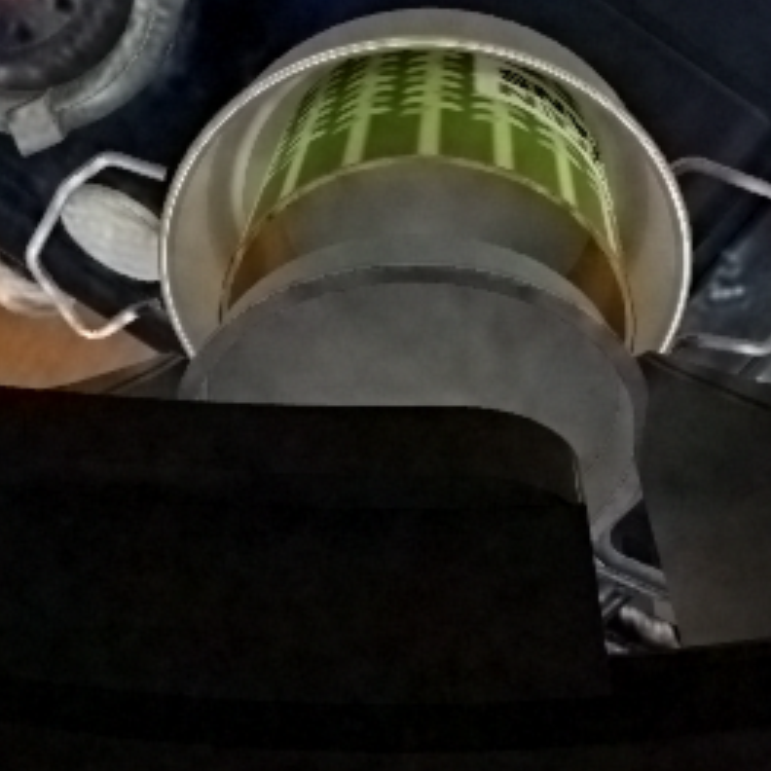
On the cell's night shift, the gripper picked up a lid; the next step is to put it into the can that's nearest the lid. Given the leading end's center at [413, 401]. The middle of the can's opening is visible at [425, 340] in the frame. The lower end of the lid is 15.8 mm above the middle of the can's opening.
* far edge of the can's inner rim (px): [415, 487]
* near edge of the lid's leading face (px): [425, 231]
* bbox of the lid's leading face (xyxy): [203, 231, 624, 536]
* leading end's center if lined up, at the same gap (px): [421, 401]
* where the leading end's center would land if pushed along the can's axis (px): [417, 340]
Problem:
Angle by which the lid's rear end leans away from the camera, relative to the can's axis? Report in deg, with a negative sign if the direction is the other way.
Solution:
5
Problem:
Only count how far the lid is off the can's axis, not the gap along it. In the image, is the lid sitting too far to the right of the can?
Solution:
No
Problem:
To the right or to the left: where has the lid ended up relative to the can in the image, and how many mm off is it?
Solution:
To the left, 1.2 mm
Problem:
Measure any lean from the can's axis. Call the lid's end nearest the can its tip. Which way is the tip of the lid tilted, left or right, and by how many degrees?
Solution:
Left, 3 degrees
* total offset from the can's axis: 1.2 mm
